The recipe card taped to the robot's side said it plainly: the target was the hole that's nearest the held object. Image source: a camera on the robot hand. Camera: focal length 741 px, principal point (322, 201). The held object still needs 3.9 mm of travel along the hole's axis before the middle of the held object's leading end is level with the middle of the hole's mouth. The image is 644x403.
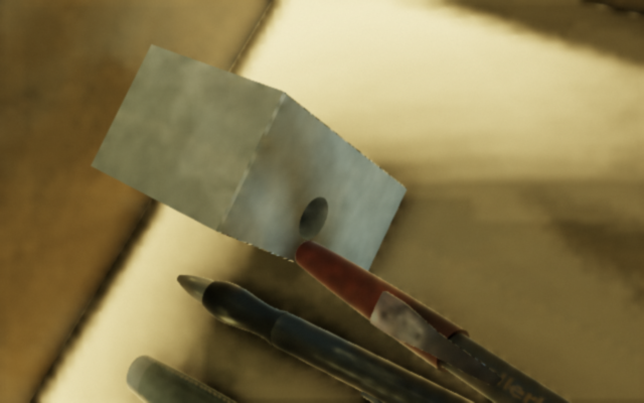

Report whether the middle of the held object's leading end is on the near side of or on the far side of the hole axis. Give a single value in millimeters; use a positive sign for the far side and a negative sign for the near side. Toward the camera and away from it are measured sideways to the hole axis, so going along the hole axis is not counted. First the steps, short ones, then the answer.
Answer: Leading end at (305, 252), hole at (313, 218)
Gap along the axis ≈ 3.9 mm
Pushed straight in, it lands at (294, 246)
Its miss has a component of 5.4 px to the near side
Scale that way ≈ 1.87 px/mm
Offset = 5.4 / 1.87 = 2.9 mm
Final answer: -2.9

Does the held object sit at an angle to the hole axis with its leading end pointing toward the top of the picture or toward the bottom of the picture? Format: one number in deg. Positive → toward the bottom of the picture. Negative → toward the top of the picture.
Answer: -5

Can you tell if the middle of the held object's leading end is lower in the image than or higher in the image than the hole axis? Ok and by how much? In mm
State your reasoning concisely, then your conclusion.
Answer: Leading end at (305, 252), hole at (313, 218)
Gap along the axis ≈ 3.9 mm
Pushed straight in, it lands at (294, 246)
Its miss has a component of 34.1 px toward the bottom of the picture
Scale that way ≈ 3.55 px/mm
Offset = 34.1 / 3.55 = 9.6 mm
Final answer: lower, 9.6 mm

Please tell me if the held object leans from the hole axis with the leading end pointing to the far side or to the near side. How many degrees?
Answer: far side, 13°
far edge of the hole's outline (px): (324, 223)
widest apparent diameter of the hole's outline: 46 px
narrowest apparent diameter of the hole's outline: 24 px
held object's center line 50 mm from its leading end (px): (436, 339)
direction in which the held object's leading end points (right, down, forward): [-0.62, -0.35, 0.70]
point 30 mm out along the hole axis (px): (402, 259)
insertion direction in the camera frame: [-0.78, -0.35, 0.52]
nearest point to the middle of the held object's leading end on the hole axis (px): (324, 223)
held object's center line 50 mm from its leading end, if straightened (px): (463, 330)
